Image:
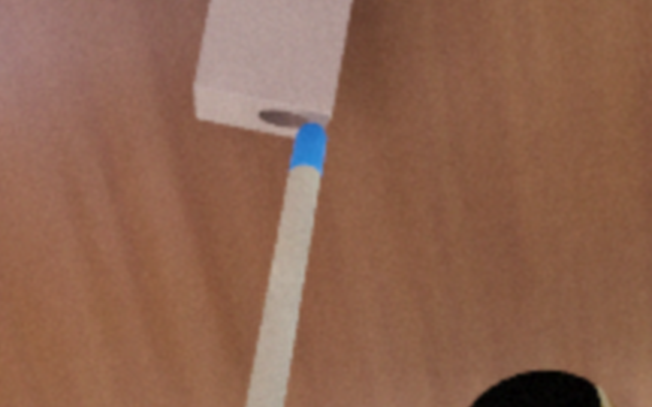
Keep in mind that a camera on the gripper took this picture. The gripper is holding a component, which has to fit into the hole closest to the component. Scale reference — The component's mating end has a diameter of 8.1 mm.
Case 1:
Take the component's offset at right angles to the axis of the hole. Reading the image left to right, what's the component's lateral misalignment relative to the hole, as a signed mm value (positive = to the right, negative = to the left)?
+7.7 mm
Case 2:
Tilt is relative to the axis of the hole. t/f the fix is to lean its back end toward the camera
false
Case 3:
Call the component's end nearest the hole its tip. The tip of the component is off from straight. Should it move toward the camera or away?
toward
